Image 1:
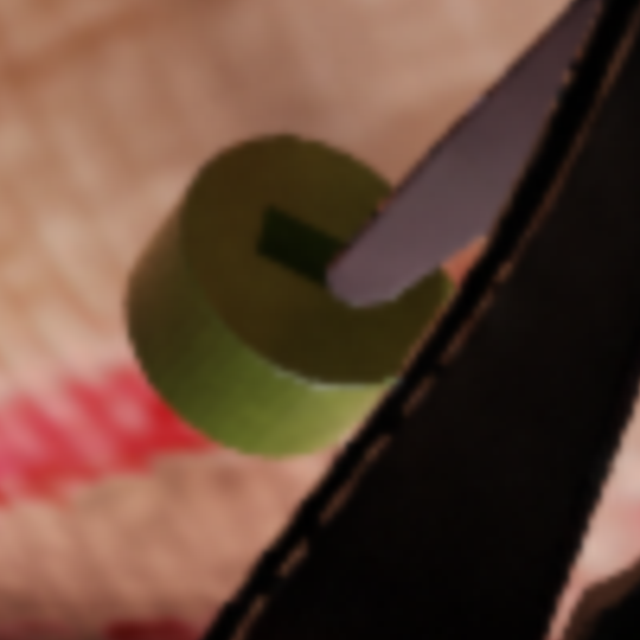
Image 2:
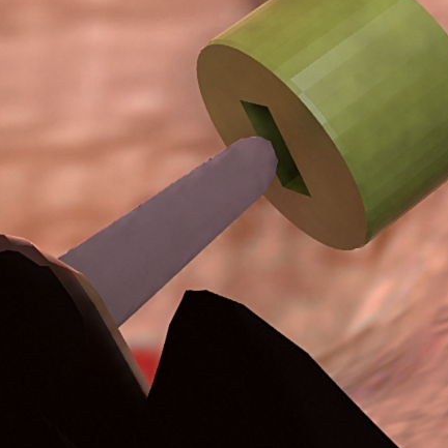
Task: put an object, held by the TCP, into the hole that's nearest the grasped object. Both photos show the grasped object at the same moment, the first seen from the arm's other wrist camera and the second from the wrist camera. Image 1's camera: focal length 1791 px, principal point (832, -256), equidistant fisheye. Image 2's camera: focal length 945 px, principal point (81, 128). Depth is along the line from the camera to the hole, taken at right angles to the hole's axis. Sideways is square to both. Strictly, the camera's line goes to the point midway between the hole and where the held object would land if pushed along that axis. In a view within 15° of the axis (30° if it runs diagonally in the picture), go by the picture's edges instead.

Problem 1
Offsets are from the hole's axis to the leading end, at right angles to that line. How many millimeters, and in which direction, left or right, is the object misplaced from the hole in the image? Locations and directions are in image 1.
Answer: 4 mm, right

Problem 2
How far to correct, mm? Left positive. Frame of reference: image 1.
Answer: 4 mm

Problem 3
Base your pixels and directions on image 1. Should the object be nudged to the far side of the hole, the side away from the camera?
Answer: Yes

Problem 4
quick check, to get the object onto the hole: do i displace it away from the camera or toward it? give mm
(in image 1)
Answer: away from the camera, 3 mm

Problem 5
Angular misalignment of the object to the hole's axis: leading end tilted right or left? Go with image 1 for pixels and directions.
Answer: Left

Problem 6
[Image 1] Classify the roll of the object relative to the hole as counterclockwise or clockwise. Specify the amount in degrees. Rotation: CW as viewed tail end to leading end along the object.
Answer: 6° counterclockwise

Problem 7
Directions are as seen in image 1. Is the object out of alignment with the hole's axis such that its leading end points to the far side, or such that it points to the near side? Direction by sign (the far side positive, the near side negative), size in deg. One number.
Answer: +4

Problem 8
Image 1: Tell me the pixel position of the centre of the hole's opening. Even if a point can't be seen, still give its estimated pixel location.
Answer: (318, 257)

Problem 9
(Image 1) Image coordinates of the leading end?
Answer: (341, 295)

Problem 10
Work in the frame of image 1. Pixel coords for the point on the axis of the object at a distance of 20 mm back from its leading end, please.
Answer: (444, 215)

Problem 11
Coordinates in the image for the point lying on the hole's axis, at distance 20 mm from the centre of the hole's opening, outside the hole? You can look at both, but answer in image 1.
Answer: (410, 152)

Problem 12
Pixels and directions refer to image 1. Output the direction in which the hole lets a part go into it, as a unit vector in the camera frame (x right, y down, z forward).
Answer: [-0.60, 0.66, 0.46]

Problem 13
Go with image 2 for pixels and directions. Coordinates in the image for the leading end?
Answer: (274, 149)

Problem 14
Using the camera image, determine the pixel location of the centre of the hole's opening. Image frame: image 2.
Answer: (275, 148)

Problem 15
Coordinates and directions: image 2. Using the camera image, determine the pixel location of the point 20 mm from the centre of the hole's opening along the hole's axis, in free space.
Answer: (135, 251)

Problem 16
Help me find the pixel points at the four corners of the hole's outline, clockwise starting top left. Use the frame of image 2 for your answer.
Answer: (238, 97), (267, 106), (313, 200), (282, 187)

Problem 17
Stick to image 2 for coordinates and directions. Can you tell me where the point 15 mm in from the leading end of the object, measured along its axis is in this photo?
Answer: (168, 227)

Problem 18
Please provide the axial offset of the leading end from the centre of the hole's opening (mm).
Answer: 2

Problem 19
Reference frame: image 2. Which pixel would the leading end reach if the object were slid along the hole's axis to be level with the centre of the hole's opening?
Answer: (289, 138)

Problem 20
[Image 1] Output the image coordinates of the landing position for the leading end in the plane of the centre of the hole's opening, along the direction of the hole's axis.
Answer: (332, 306)
